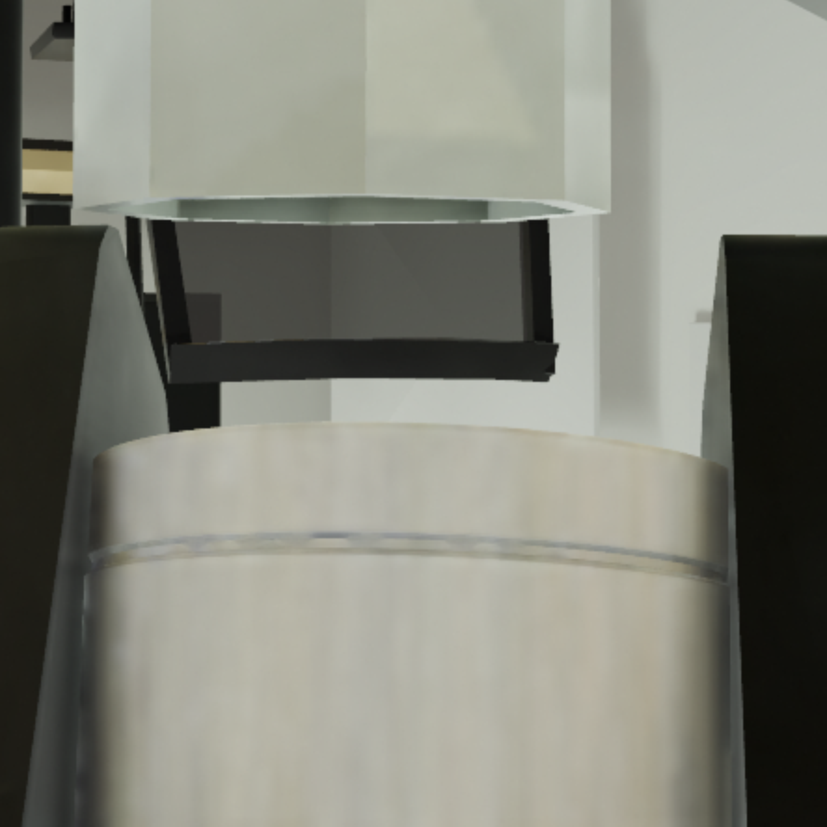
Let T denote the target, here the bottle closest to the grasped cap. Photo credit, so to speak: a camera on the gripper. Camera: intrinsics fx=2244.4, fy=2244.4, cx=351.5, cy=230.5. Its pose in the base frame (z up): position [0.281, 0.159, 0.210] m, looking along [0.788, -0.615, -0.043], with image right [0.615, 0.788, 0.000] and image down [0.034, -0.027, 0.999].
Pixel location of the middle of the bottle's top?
[342, 211]
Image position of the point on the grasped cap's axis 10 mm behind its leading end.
[412, 699]
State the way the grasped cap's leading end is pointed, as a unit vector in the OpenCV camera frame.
[0.03, -0.96, 0.27]
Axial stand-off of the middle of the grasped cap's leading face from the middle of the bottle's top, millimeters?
12 mm
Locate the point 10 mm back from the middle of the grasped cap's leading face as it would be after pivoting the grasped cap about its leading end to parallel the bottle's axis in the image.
[416, 697]
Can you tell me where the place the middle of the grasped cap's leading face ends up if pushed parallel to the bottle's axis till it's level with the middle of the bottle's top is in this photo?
[416, 211]
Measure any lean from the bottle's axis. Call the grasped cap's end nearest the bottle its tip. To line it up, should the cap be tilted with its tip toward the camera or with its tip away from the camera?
Tilt it 13° with its tip toward the camera.
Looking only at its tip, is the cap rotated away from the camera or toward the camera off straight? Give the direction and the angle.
Away from the camera, 13°
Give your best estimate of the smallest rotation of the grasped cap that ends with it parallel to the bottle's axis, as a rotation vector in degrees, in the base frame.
[7, 11, 0]
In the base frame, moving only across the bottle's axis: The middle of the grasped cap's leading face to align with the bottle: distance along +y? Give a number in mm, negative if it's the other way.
-3
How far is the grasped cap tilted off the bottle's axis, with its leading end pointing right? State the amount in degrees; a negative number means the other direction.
+1
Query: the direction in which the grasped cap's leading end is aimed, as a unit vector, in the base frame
[0.20, -0.12, -0.97]
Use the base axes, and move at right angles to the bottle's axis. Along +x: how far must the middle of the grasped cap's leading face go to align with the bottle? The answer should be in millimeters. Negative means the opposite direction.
-2
